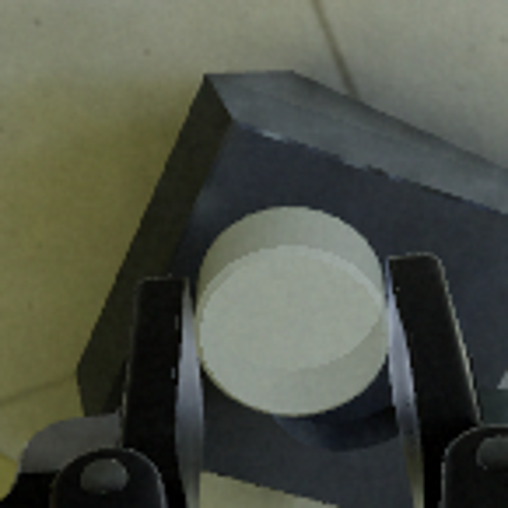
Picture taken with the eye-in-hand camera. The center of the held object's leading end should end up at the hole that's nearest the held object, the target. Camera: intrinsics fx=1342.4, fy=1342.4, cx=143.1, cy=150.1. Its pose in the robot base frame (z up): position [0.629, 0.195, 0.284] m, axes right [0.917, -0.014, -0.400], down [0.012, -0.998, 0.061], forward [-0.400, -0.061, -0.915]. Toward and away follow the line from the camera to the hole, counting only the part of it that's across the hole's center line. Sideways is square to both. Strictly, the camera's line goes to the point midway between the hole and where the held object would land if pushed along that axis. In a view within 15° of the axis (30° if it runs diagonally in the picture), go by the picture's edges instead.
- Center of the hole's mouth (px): (356, 369)
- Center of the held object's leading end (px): (290, 290)
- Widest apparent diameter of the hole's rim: 193 px
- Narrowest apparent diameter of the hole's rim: 159 px
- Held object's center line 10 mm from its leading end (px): (290, 325)
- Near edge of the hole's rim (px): (317, 297)
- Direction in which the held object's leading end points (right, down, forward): [0.09, -0.39, 0.92]
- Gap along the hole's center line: 0.61 cm
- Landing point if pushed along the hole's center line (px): (280, 271)

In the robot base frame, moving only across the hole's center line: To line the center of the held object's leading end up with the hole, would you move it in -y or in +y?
-y

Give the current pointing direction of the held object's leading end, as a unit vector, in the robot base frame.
[-0.29, 0.33, -0.90]

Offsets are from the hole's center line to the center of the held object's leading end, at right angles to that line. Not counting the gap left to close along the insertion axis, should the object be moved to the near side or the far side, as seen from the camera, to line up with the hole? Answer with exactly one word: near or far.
far

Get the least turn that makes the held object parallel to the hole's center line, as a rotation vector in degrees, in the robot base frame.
[1, 13, 4]

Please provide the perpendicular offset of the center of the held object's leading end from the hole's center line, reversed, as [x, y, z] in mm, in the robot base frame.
[8.5, -16.7, -11.9]
